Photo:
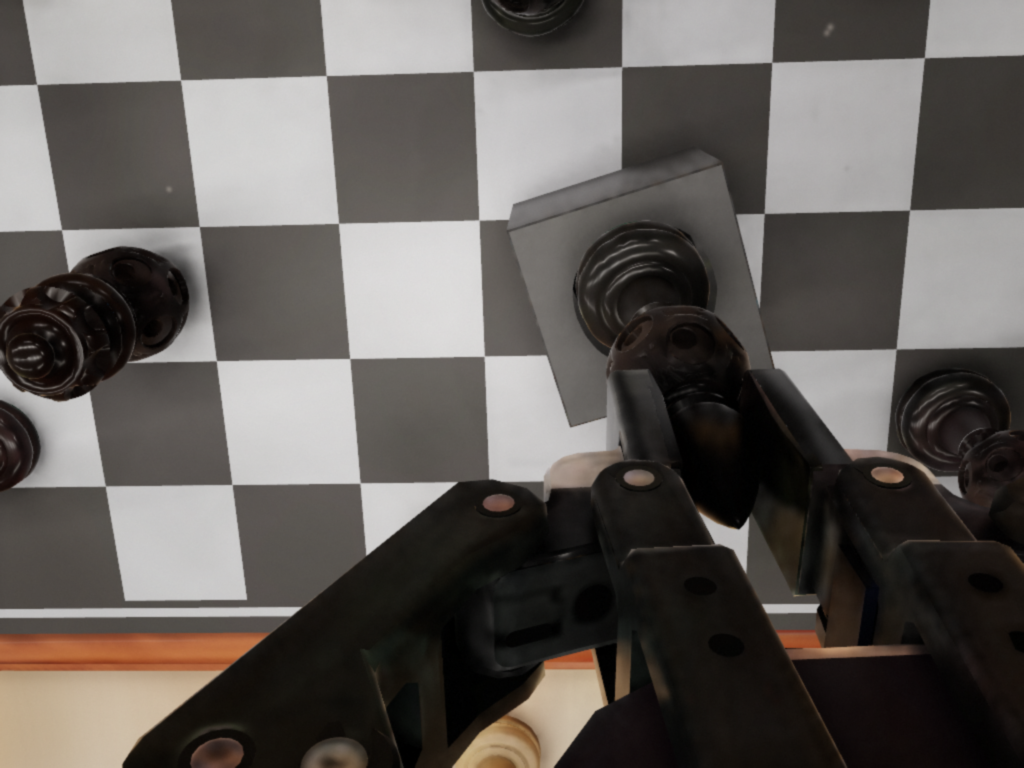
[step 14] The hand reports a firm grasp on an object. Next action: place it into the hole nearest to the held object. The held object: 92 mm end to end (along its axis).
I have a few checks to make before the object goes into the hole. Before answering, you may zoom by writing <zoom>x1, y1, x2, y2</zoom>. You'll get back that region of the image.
<zoom>320, 140, 790, 610</zoom>
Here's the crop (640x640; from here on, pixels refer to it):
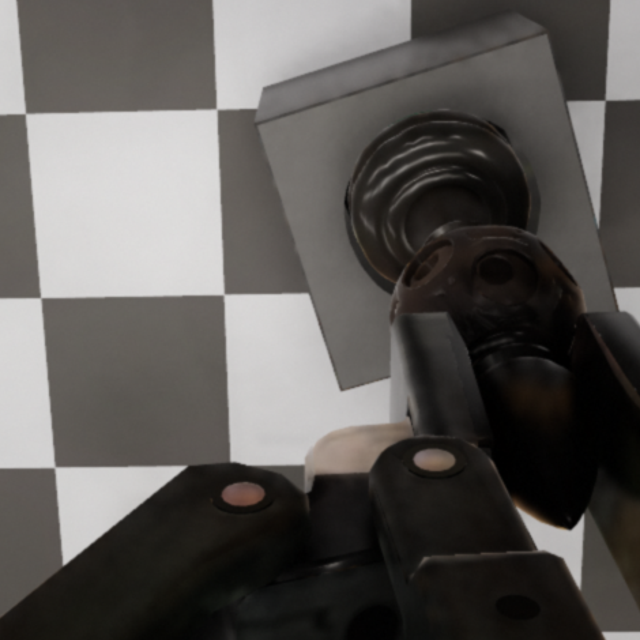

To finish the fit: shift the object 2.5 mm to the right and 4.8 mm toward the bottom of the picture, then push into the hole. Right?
No. Swing the object's tail end 4° to the left and 12° toward the top of the picture, pivoting on its leading end. Then make that move, and slide it straight in.

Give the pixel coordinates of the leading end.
[431, 189]

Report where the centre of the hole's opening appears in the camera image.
[442, 211]

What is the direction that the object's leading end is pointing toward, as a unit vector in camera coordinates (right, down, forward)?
[-0.04, -0.50, 0.87]

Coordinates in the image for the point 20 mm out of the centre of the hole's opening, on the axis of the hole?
[454, 240]

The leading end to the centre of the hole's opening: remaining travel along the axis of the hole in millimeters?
Hard to tell when looking along the axis: probably 0 to 16 mm. A side view would settle it.

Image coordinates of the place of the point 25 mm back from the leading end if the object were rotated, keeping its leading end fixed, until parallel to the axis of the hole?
[446, 224]
